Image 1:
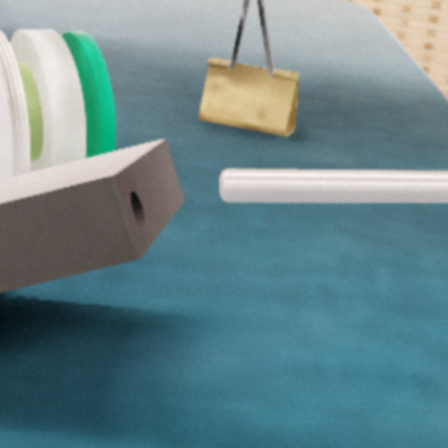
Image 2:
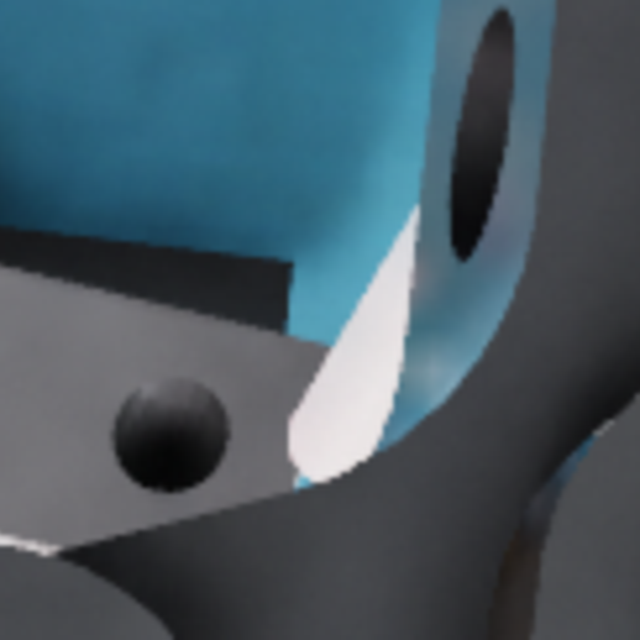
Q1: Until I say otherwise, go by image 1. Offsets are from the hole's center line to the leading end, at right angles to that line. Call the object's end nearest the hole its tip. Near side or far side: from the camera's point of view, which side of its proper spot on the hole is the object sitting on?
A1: Near side
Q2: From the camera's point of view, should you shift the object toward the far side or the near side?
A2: The far side
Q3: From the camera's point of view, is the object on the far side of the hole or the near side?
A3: The near side
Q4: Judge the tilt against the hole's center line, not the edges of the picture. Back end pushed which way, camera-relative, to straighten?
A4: Away from the camera.
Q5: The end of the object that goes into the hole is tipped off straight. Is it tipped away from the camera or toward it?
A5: away
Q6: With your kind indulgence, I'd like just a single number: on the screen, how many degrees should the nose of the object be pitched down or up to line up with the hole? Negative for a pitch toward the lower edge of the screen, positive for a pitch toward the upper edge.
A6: -14°
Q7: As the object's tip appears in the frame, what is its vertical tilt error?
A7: Tip tilted up
